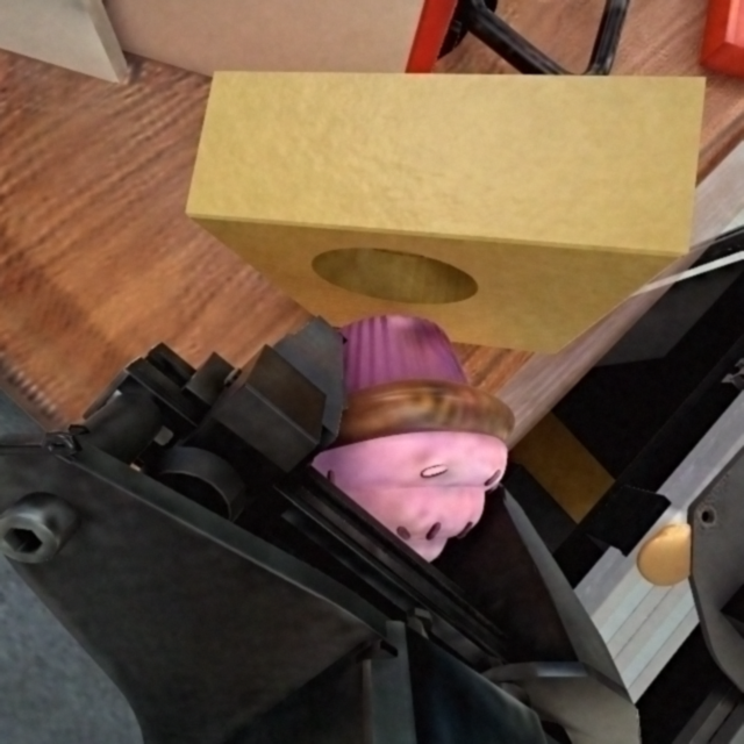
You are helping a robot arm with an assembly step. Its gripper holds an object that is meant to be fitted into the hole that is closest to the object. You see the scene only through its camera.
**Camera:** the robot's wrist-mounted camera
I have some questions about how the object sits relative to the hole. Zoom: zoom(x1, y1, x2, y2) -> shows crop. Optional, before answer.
zoom(240, 170, 640, 570)
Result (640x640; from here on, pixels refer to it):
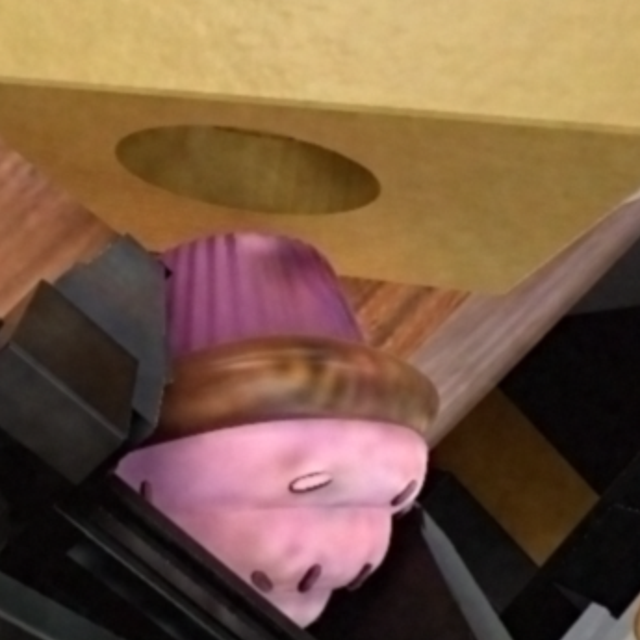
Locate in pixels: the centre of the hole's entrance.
(246,177)
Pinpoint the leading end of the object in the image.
(232,275)
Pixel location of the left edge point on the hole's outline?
(115,156)
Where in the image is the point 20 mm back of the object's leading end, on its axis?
(244,398)
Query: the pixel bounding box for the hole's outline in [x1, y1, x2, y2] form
[115, 125, 380, 215]
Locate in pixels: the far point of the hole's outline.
(241,209)
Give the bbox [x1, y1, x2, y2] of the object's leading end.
[133, 226, 330, 313]
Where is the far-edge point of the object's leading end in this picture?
(232,312)
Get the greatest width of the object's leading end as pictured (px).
198
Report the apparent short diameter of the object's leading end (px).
85
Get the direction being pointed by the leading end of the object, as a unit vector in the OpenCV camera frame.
[-0.08, -0.93, 0.37]
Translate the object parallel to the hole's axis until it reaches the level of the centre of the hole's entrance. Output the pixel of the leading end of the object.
(245,189)
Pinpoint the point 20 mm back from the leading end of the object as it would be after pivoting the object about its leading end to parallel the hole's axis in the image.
(212,401)
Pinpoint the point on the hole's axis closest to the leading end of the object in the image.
(231,268)
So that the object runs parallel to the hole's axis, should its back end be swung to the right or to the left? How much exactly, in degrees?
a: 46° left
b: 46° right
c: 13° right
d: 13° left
d
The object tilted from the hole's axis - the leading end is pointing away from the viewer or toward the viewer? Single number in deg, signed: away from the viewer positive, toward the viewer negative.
17
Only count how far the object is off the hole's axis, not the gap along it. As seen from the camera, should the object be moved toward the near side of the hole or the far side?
near
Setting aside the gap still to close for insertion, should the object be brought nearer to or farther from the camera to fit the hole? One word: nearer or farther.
nearer
